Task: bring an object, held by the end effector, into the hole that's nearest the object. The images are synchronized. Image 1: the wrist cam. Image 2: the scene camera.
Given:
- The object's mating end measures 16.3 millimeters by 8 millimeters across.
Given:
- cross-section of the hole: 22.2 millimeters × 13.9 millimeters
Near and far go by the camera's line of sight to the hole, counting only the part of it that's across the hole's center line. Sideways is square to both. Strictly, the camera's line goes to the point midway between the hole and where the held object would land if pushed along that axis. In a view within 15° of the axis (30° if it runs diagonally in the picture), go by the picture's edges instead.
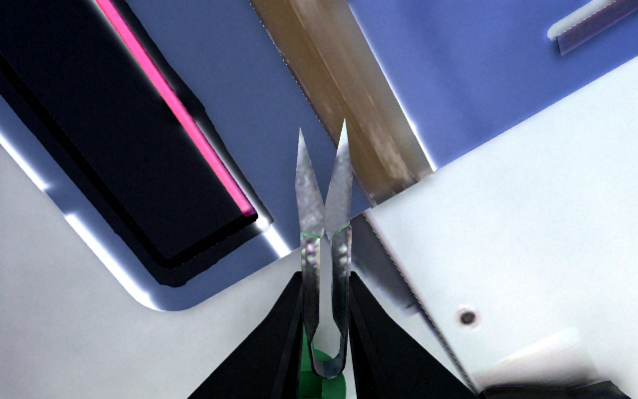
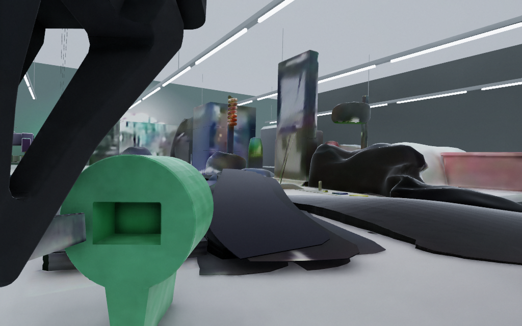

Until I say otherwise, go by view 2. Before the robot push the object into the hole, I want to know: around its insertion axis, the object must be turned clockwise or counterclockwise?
Clockwise

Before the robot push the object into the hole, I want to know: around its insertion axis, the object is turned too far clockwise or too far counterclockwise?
Too far counterclockwise

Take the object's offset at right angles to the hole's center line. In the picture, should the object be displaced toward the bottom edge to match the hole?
Yes

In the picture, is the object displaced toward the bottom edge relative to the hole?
No

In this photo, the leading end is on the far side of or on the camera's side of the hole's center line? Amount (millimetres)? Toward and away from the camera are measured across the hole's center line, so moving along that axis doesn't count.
far side, 13 mm

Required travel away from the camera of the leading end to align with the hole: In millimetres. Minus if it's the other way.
-13

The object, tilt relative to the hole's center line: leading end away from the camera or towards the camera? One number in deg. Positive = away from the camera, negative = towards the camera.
3

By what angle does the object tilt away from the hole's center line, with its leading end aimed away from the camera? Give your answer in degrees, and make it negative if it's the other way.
3
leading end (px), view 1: [327, 371]
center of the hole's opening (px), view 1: [298, 383]
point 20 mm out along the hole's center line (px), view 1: [297, 348]
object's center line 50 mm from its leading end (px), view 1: [327, 278]
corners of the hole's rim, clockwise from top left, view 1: [277, 370], [321, 370], [322, 398], [272, 398]
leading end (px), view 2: [70, 227]
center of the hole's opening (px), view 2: [126, 223]
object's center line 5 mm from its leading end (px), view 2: [60, 229]
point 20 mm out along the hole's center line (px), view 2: [94, 238]
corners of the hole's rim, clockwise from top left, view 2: [92, 201], [161, 202], [160, 244], [92, 244]
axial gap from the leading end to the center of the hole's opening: 8 mm
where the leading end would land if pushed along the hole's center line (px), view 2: [84, 222]
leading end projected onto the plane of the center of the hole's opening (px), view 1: [327, 384]

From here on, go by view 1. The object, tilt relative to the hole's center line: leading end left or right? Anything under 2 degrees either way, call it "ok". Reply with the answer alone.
ok

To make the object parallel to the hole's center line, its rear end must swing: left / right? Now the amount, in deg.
right, 1 degree
